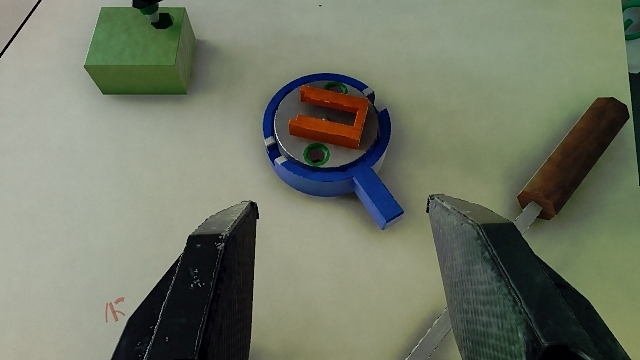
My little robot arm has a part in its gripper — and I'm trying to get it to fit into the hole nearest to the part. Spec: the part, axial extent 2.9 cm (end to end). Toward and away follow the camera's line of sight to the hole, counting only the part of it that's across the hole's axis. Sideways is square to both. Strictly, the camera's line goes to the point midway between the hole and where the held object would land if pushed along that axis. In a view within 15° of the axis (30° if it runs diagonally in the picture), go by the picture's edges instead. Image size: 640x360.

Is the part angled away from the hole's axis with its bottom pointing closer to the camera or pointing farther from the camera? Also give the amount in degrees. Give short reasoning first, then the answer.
If it were straight, the part would be seen about 49° from end-on
It's seen about 49° from end-on
Its top leans 49 - 49 = 0°
So: 0 degrees

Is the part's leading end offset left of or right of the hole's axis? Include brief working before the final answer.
Bottom at (155, 19), hole at (162, 20)
Gap along the axis ≈ 3.0 mm
Pushed straight in, it lands at (156, 23)
Its miss has a component of 6.5 px left
Scale that way ≈ 1.71 px/mm
Offset = 6.5 / 1.71 = 3.8 mm
So: Left

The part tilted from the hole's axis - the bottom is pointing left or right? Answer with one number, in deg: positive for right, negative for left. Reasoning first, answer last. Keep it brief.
Bottom at (155, 19)
10 mm back along its center line: (148, 6)
If it were straight, that would be at (149, 6)
The difference has a component of 0.8 px left
At about 1.8 px/mm, that's 0.8 / 1.8 = 0.4 mm
Its top leans asin(0.4 / 10) = 2° that way, so its bottom points right
So: 2
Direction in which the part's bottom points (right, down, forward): [0.03, 0.41, 0.91]
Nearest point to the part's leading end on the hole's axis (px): (161, 17)
